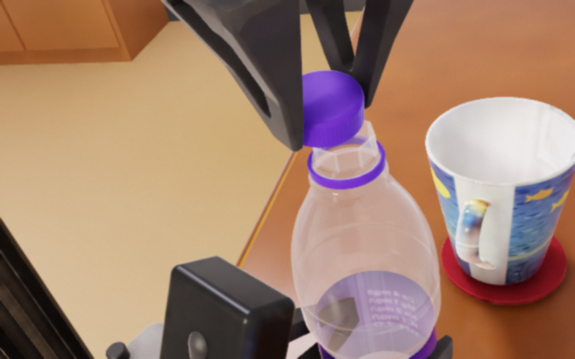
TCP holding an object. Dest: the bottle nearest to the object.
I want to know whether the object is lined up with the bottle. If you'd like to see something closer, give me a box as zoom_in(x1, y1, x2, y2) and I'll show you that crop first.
zoom_in(250, 30, 410, 190)
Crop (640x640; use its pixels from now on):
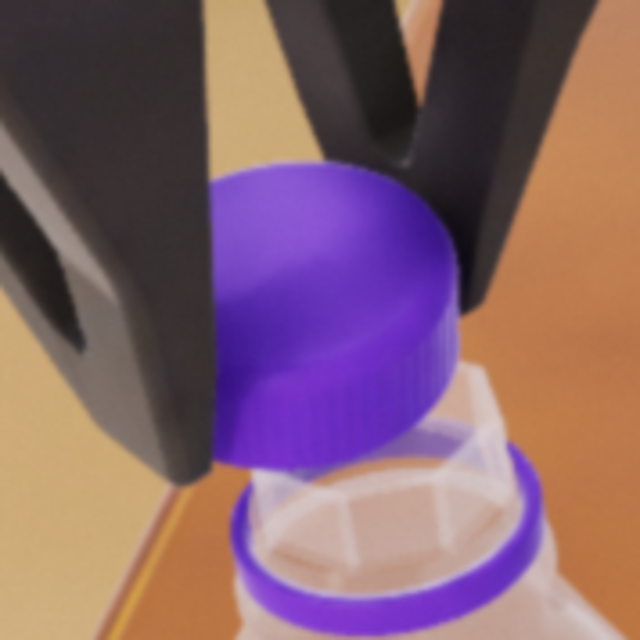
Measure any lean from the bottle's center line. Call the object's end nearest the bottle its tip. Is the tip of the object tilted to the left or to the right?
The tip is tilted to the left.
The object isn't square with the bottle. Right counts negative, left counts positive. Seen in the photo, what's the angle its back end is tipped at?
-2°
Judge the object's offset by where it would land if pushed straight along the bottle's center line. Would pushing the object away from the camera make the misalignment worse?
Yes
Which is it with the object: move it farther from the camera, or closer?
Move it closer to the camera, 4.7 mm.
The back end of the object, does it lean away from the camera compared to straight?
No
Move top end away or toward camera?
away
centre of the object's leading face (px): (295, 356)
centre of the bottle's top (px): (369, 420)
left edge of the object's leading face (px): (134, 381)
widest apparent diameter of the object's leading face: 326 px
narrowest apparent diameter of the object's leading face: 220 px
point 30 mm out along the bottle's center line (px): (319, 127)
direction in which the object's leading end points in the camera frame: [0.14, 0.66, 0.74]
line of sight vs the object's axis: 47 deg
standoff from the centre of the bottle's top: 5.2 mm
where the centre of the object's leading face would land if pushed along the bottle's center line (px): (304, 402)
